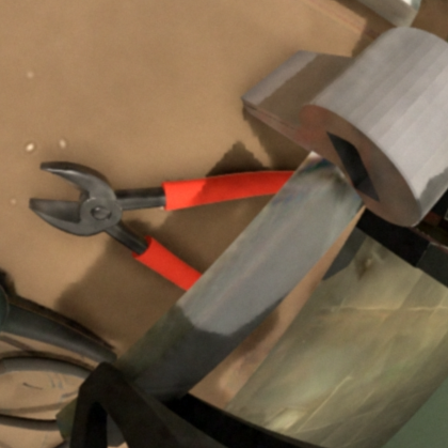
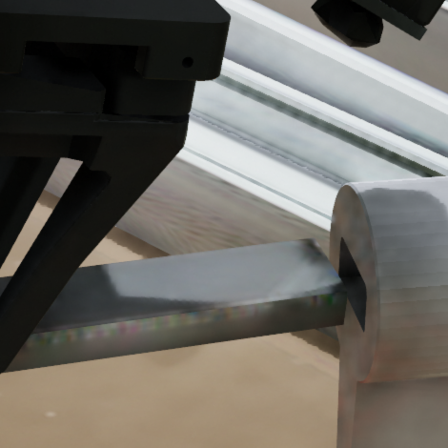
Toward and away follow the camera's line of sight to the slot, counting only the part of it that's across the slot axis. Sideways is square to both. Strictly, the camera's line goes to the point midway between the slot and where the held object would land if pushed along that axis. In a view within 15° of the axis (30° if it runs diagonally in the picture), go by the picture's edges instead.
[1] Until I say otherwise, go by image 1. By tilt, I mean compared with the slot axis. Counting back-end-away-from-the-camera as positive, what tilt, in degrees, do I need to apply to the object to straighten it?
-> -5.4 degrees

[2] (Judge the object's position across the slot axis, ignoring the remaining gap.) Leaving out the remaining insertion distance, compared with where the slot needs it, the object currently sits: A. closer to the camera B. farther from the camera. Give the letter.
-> A

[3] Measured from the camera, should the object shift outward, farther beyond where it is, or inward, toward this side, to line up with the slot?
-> Outward

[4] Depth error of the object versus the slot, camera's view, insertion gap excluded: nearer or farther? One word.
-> nearer

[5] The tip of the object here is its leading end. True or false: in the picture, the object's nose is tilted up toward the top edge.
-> True

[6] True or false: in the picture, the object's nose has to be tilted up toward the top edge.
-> False
